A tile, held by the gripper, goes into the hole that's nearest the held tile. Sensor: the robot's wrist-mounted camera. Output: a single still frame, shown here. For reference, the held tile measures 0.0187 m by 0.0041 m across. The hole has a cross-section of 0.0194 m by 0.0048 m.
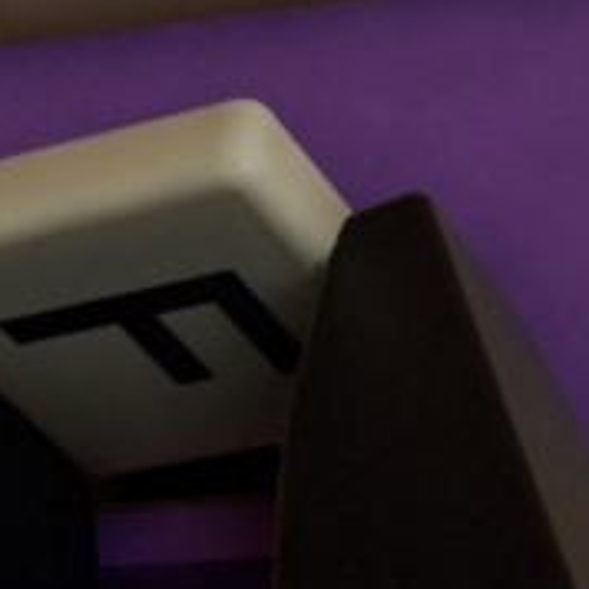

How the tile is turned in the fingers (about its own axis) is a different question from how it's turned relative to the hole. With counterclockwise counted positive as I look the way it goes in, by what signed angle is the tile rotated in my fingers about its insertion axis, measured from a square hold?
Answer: -9°
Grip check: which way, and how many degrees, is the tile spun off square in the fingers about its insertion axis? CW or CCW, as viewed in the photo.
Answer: CW 9°
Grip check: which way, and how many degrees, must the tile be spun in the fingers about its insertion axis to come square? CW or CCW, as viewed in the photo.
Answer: CCW 9°
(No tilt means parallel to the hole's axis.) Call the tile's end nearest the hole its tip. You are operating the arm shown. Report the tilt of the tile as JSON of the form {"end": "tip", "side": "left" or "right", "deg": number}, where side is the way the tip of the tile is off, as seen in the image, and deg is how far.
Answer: {"end": "tip", "side": "right", "deg": 13}
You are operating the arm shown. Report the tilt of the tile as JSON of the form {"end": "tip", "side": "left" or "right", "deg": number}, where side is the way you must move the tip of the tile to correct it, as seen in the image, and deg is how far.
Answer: {"end": "tip", "side": "left", "deg": 13}
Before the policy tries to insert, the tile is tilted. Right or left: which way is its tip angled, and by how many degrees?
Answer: Right, 13 degrees
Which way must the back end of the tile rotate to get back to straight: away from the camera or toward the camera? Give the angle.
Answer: Away from the camera, 3°
